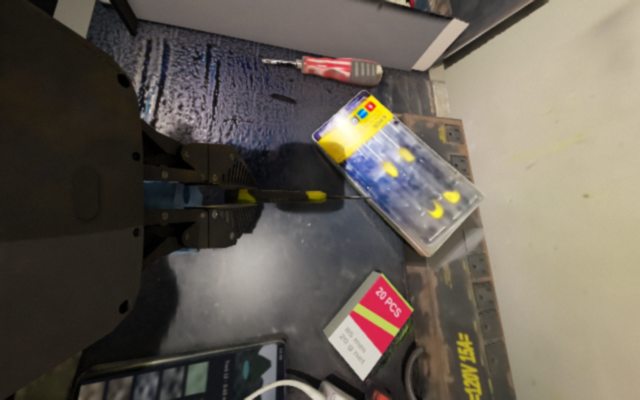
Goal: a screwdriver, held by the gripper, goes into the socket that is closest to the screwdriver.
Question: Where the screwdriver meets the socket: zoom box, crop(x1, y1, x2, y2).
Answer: crop(140, 110, 290, 260)
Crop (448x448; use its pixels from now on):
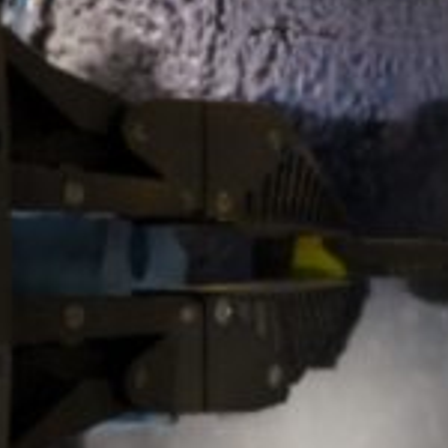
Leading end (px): (258, 258)
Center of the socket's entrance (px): (139, 251)
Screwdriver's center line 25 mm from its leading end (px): (339, 259)
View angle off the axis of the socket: 72 degrees
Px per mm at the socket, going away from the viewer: 1.2
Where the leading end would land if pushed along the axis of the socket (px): (143, 257)
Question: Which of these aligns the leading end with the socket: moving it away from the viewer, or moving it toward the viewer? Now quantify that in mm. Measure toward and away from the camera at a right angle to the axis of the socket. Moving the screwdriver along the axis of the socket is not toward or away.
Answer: Hard to tell from this view: somewhere between 10.0 mm toward and 1.0 mm away. A closer look or another angle would help.
